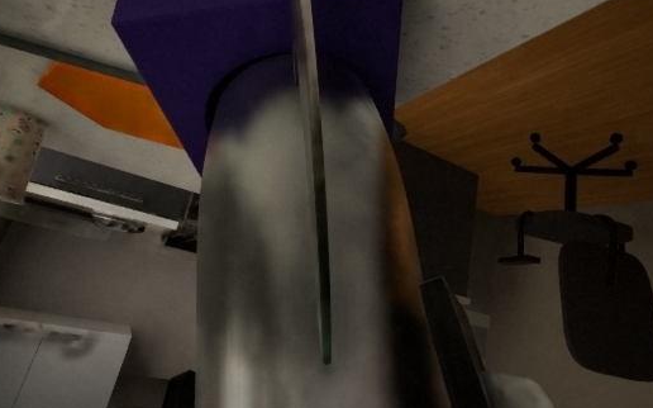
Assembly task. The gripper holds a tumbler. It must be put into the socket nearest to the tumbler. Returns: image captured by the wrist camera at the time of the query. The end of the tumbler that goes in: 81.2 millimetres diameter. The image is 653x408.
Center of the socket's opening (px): [288, 119]
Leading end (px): [297, 121]
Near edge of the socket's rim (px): [276, 53]
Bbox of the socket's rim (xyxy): [204, 52, 365, 169]
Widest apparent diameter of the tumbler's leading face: 153 px
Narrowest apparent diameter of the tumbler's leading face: 122 px
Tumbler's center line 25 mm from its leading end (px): [300, 154]
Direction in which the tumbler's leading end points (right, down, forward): [-0.14, -0.69, 0.71]
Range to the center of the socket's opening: 21.1 cm
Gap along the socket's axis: 6.5 mm
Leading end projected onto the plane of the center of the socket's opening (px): [295, 112]
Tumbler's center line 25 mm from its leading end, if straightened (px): [304, 159]

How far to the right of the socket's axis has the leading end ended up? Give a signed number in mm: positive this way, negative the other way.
+4.3

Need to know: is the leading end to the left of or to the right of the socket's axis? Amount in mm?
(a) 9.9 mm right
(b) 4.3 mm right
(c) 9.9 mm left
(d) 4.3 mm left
b

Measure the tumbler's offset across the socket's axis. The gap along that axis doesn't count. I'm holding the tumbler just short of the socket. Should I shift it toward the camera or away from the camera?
I should shift it away from the camera.

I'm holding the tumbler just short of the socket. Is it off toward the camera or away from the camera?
It's off toward the camera.

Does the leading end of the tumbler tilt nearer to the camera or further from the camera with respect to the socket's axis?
Further

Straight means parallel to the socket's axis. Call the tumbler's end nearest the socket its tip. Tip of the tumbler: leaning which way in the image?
Right

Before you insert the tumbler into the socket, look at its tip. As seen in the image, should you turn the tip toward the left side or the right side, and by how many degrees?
The left side, 3 degrees
